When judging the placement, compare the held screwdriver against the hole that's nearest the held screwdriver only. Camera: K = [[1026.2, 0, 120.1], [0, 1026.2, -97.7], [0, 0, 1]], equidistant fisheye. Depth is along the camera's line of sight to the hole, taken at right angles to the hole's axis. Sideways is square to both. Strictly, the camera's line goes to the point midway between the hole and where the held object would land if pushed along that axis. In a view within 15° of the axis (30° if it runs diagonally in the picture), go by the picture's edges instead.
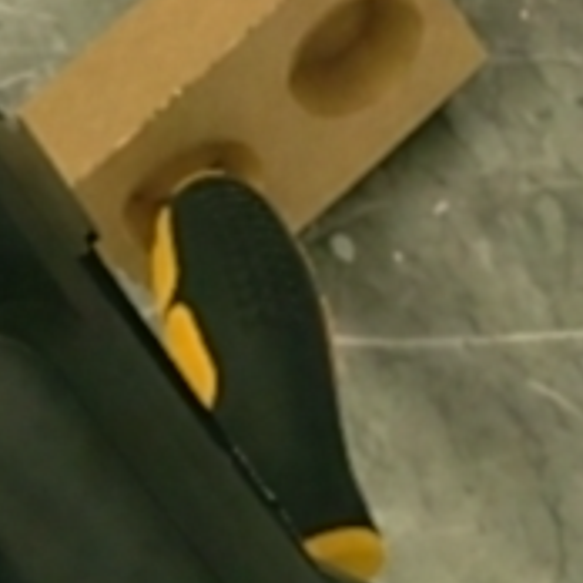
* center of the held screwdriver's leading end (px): (204, 198)
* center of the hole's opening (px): (195, 199)
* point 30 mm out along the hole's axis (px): (250, 284)
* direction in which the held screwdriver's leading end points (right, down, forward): [-0.14, -0.39, 0.91]
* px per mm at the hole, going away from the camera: 2.9
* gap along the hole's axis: 3.1 mm
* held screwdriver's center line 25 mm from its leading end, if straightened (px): (251, 268)
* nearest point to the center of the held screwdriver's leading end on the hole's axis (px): (200, 207)
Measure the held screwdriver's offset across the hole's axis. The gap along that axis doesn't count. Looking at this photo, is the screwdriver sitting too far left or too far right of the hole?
It's sitting too far right.
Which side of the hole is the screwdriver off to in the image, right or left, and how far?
Right, 2.0 mm
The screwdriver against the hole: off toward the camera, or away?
toward the camera
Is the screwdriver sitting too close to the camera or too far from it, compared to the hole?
Too close
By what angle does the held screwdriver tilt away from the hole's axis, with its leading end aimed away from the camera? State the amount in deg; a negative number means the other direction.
+6.2
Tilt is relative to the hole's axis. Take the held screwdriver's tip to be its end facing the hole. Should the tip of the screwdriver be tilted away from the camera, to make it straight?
No
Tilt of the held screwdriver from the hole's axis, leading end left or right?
right
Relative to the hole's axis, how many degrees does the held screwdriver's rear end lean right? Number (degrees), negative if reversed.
-9.9
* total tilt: 11.6 degrees
